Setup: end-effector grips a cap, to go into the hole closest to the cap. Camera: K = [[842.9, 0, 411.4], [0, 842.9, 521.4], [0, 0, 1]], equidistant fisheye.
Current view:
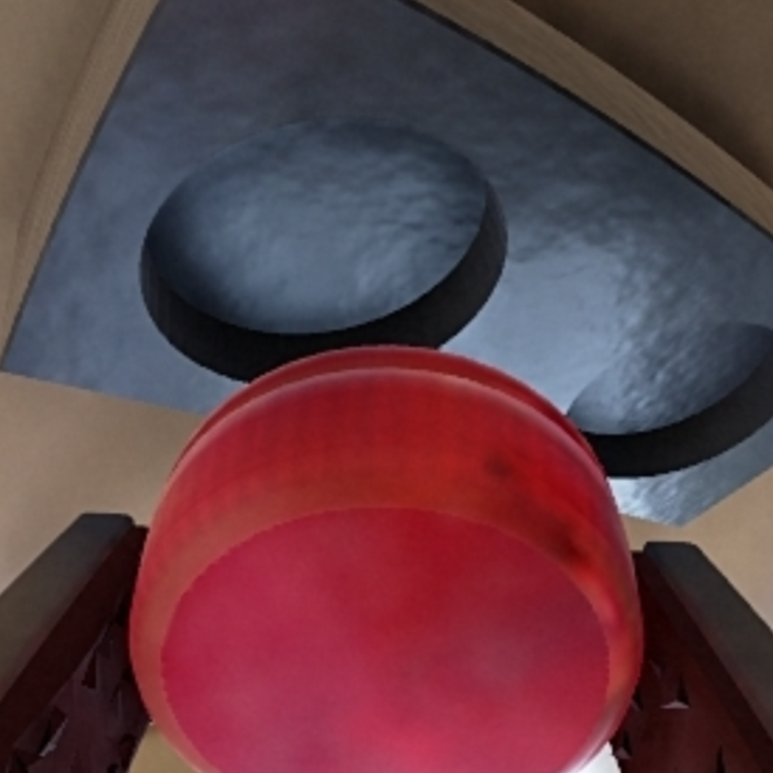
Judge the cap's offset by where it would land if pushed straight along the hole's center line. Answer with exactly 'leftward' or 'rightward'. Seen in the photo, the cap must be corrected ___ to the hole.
leftward

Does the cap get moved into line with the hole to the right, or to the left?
left

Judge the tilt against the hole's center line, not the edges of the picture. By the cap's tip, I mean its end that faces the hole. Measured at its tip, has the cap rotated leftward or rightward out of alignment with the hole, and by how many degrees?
Rightward, 7°

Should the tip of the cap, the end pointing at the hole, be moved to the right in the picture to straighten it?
No

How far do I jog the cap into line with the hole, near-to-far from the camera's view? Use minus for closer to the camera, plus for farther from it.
+2.1 mm

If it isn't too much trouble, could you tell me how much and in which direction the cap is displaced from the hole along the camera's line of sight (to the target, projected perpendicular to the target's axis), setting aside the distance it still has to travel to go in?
2.1 mm toward the camera

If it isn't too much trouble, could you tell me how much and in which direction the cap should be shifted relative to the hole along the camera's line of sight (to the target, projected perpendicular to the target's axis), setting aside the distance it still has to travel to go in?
2.1 mm away from the camera

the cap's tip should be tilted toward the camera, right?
yes

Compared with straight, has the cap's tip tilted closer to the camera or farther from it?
Farther from the camera.

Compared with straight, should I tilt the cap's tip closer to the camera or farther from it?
Closer to the camera.
